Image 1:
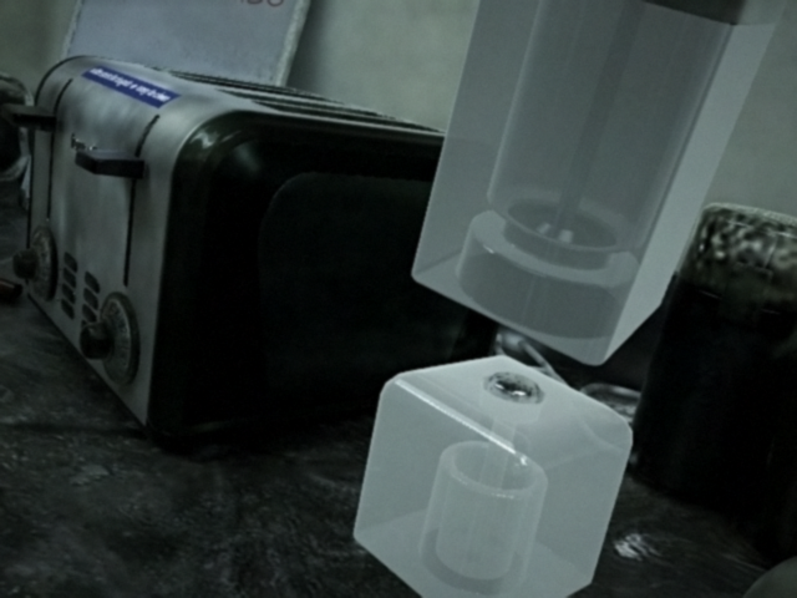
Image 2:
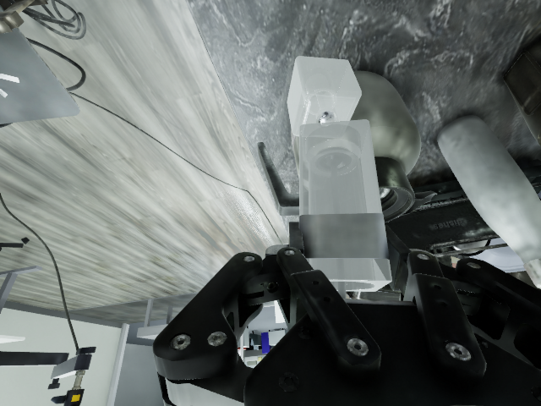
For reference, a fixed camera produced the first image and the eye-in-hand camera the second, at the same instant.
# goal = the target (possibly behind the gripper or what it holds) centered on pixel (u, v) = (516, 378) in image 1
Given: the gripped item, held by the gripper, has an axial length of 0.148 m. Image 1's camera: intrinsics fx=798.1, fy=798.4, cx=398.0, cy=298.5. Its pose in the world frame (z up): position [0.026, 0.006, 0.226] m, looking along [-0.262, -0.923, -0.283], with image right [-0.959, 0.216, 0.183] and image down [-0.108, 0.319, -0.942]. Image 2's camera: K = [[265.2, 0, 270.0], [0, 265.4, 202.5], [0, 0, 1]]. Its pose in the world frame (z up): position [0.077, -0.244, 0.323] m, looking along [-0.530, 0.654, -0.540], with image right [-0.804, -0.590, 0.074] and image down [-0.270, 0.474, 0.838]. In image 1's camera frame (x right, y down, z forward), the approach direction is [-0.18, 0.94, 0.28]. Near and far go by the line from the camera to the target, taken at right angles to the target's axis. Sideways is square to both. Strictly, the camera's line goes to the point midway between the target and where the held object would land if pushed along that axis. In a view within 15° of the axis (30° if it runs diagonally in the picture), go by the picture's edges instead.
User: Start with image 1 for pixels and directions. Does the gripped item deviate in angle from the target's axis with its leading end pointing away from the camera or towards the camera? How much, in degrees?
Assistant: away, 10 degrees
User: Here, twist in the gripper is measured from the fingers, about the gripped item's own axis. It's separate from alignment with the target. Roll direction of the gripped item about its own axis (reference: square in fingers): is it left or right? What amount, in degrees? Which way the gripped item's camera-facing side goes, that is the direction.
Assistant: right, 7 degrees
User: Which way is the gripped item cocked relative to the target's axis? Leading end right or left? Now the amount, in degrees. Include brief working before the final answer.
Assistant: Leading end at [539, 292]
50 mm back along its center line: [609, 82]
If it were straight, that would be at [592, 76]
The difference has a component of 17.0 px right
At about 4.78 px/mm, that's 17.0 / 4.78 = 3.6 mm
Its back end leans asin(3.6 / 50) = 4° that way, so its leading end points left
So: left, 4 degrees
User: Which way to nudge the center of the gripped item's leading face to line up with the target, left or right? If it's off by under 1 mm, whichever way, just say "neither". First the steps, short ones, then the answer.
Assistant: Leading end at [539, 292], target at [516, 378]
Gap along the axis ≈ 22.4 mm
Pushed straight on, it lands at [518, 379]
Its miss has a component of 2.2 px right
Scale that way ≈ 4.15 px/mm
Offset = 2.2 / 4.15 = 0.5 mm
So: neither
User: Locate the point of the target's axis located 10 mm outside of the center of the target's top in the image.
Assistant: [525, 340]
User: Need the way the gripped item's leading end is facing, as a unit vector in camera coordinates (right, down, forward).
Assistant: [-0.21, 0.87, 0.45]
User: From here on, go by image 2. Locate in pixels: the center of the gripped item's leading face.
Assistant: [332, 142]
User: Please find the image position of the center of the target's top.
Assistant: [326, 121]
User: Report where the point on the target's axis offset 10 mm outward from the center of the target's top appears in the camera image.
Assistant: [329, 130]
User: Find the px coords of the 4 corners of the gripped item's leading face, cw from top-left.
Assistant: [298, 123], [370, 118], [360, 158], [302, 161]
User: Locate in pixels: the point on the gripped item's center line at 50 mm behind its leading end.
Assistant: [336, 202]
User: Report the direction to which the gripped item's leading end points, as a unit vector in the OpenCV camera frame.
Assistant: [0.04, -0.91, 0.42]
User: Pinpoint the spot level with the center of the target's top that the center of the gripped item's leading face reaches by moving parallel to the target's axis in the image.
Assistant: [326, 122]
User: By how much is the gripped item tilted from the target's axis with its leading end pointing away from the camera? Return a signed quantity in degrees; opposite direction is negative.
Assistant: -5
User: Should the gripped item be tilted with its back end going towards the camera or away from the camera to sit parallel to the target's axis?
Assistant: towards
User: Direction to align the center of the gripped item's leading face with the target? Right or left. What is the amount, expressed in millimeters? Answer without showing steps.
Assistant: right, 0.4 mm
